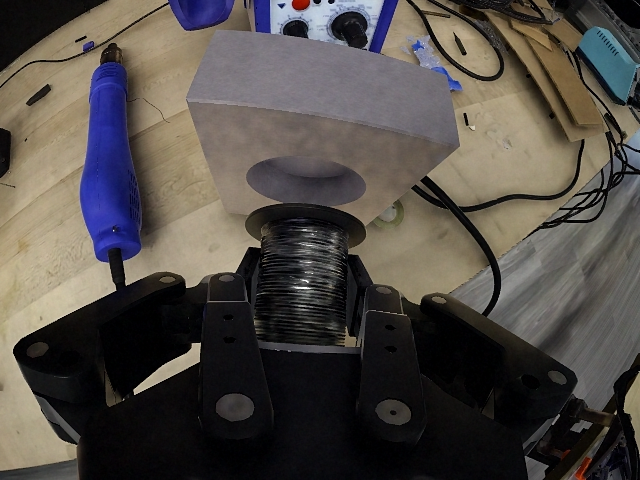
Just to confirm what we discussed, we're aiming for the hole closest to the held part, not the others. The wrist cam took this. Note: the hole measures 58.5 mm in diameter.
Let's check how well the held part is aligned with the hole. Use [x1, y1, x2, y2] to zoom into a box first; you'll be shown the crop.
[130, 100, 480, 450]
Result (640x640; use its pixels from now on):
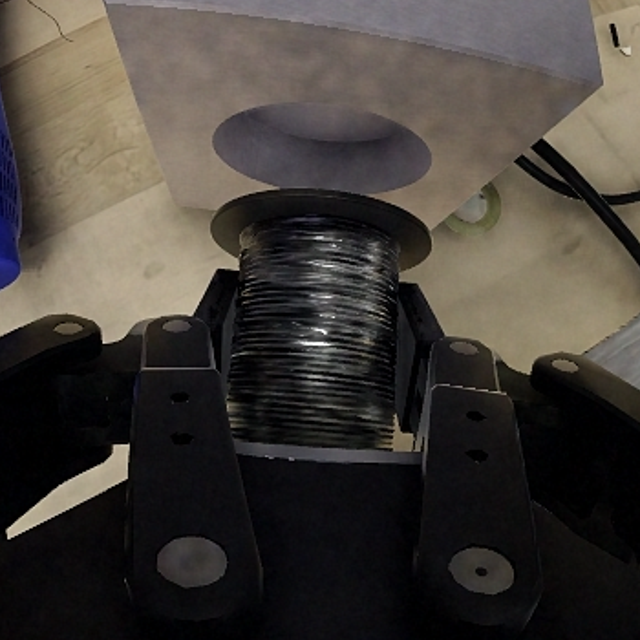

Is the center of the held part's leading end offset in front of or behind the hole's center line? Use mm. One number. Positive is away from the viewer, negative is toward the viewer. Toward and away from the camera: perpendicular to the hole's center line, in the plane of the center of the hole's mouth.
-2.5

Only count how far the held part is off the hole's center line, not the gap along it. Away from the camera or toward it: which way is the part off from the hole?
toward

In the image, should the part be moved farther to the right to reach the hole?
No

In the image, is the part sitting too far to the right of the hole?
Yes

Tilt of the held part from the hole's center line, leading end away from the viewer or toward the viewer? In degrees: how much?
away, 6°

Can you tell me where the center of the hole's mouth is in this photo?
(321, 157)

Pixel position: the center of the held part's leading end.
(321, 238)

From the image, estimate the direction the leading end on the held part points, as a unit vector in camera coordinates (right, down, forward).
[0.06, -0.94, 0.34]

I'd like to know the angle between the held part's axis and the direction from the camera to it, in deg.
68°

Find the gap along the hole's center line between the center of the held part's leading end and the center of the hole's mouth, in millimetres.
23.0 mm

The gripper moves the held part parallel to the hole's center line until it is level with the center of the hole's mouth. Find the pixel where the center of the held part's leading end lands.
(329, 154)

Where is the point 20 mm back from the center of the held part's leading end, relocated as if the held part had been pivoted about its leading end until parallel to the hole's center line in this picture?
(313, 318)
